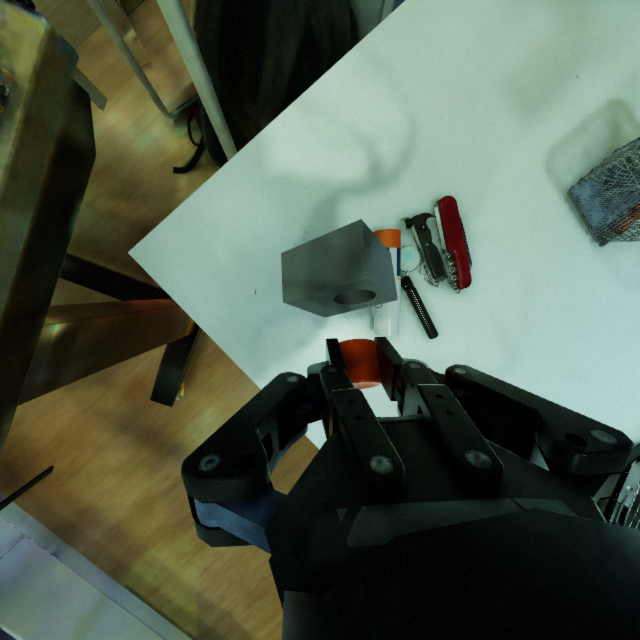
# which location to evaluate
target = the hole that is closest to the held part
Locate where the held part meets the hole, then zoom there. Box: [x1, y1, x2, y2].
[270, 250, 440, 420]
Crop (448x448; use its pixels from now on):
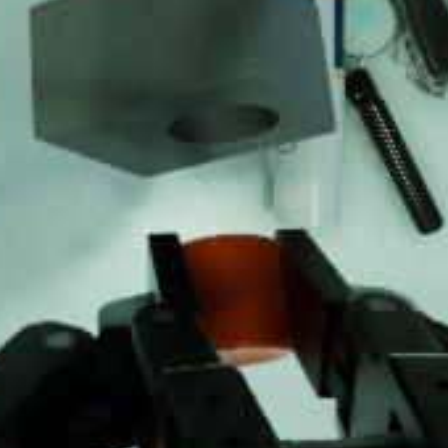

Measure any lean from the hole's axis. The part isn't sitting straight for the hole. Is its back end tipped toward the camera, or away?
Toward

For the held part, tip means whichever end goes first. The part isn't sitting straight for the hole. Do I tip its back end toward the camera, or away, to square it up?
Away

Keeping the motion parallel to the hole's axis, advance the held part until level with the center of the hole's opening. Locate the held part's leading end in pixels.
(209, 126)

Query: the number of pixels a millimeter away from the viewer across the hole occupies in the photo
1.3

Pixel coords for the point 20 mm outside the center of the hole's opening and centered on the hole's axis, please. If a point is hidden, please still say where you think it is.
(231, 202)

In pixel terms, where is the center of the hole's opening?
(223, 125)

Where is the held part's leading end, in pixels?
(222, 252)

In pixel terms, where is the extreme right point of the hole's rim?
(279, 119)

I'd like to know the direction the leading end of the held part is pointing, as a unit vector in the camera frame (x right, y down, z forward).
[-0.06, -0.92, 0.40]
